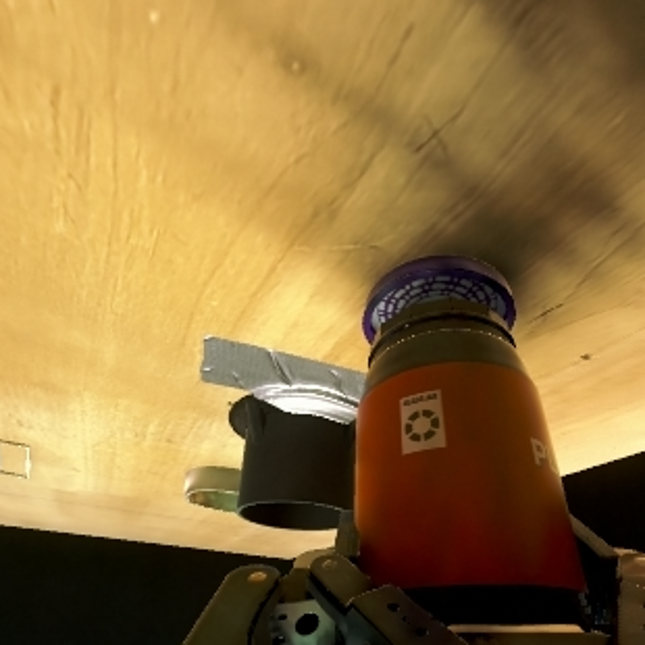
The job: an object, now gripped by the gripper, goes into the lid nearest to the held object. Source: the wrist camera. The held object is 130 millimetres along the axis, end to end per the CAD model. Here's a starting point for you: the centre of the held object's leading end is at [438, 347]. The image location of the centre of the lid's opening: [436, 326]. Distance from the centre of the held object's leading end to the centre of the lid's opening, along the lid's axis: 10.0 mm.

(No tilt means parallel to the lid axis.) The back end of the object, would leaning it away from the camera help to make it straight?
Yes
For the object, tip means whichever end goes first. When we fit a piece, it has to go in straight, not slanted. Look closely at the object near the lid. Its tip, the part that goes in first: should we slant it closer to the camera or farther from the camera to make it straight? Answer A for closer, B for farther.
A
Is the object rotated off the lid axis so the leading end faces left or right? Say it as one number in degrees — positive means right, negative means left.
-2.2
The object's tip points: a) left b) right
a
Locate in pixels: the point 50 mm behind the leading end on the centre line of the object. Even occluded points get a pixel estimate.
[449, 449]
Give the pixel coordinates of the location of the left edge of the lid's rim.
[370, 333]
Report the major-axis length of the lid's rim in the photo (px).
137 px
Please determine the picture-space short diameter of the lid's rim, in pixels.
87 px
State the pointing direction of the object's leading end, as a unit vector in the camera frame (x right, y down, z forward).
[0.00, -0.88, 0.48]
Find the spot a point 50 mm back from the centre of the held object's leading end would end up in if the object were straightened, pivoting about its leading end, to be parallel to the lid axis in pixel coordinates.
[444, 452]
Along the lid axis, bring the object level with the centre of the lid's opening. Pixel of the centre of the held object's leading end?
[437, 328]
